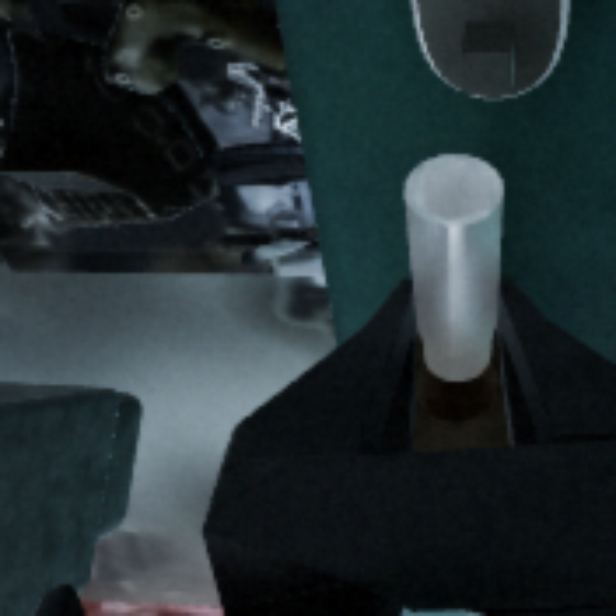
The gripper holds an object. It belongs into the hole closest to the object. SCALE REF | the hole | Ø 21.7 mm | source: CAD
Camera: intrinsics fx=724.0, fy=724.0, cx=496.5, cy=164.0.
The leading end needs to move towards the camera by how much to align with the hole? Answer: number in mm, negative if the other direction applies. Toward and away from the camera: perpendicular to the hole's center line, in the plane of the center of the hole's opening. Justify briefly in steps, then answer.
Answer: Leading end at [457, 353], hole at [456, 383]
Gap along the axis ≈ 1.0 mm
Pushed straight in, it lands at [457, 355]
Its miss has a component of 27.6 px away from the camera
Scale that way ≈ 3.32 px/mm
Offset = 27.6 / 3.32 = 8.3 mm
=> +8.3
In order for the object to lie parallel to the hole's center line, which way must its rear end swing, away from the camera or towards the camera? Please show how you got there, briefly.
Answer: If it were straight, the object would be seen about 33° from end-on
It's seen about 31° from end-on
Its rear end leans 33 - 31 = 2° towards the camera, so its leading end points away from the camera
=> Away
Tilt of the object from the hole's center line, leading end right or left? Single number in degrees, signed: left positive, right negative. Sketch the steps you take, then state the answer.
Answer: Leading end at [457, 353]
50 mm back along its center line: [454, 232]
If it were straight, that would be at [455, 225]
The difference has a component of 1.0 px left
At about 4.53 px/mm, that's 1.0 / 4.53 = 0.2 mm
Its rear end leans asin(0.2 / 50) = 0° that way
=> 0
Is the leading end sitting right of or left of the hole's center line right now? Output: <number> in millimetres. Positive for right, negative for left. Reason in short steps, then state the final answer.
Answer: Leading end at [457, 353], hole at [456, 383]
Gap along the axis ≈ 1.0 mm
Pushed straight in, it lands at [457, 355]
Its miss has a component of 1.3 px right
Scale that way ≈ 3.78 px/mm
Offset = 1.3 / 3.78 = 0.3 mm
=> +0.3
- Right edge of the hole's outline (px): [498, 381]
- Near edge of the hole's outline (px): [457, 421]
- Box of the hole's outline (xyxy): [415, 347, 498, 421]
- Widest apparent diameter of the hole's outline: 84 px
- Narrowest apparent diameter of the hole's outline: 74 px
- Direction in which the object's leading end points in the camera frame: [-0.03, 0.71, 0.70]
